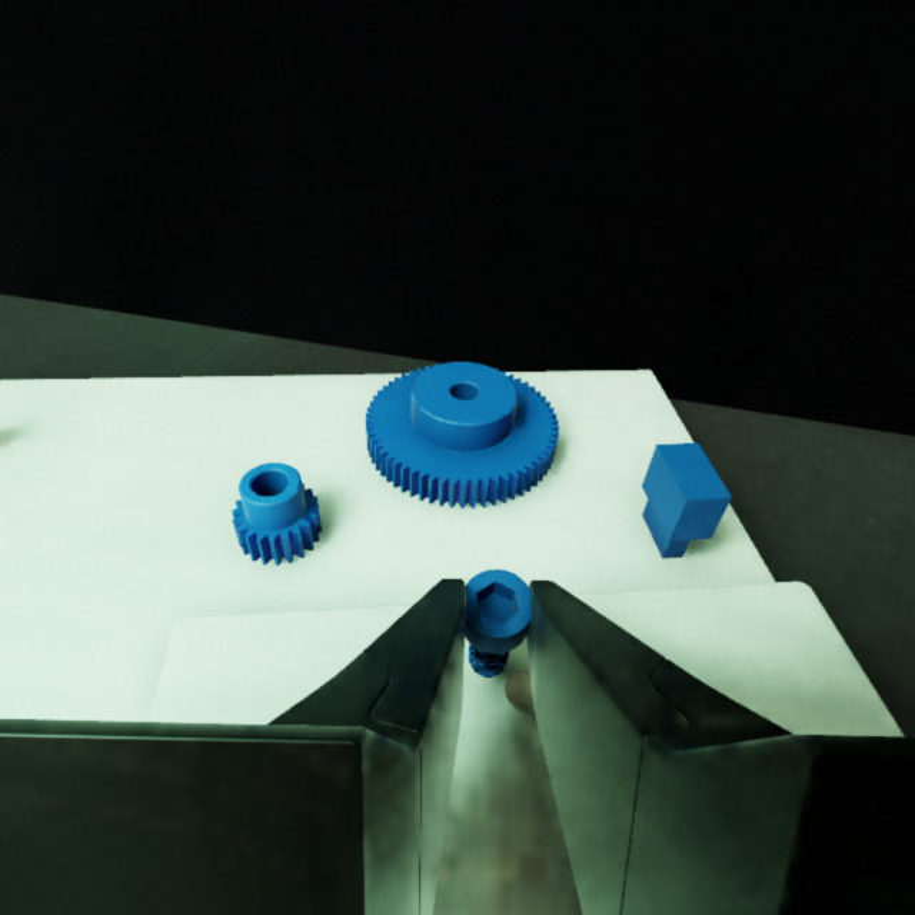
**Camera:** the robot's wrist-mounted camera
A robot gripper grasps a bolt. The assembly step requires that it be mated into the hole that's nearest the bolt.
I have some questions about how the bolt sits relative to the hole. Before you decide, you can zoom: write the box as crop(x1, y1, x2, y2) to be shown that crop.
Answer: crop(380, 540, 600, 760)
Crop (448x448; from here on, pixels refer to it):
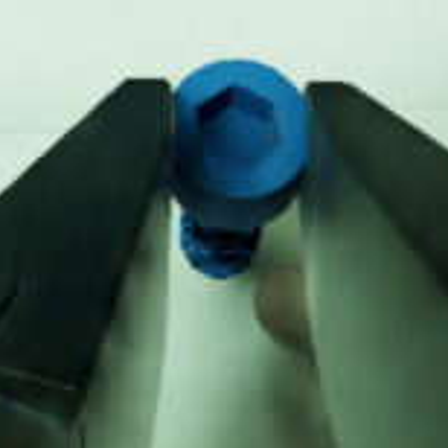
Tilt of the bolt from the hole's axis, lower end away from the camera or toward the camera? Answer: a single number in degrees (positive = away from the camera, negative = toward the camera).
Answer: +11
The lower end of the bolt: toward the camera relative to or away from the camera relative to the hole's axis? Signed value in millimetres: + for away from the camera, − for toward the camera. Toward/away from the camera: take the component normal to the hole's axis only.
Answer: +2
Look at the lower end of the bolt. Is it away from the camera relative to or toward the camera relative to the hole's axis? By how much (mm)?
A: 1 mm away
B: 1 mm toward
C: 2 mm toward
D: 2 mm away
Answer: D
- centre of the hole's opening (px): (299, 304)
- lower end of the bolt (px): (218, 238)
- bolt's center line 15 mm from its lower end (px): (228, 184)
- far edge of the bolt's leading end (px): (227, 200)
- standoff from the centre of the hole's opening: 4 mm
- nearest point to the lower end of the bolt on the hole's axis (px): (304, 283)
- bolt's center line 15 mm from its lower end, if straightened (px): (232, 155)
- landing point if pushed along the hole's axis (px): (214, 260)
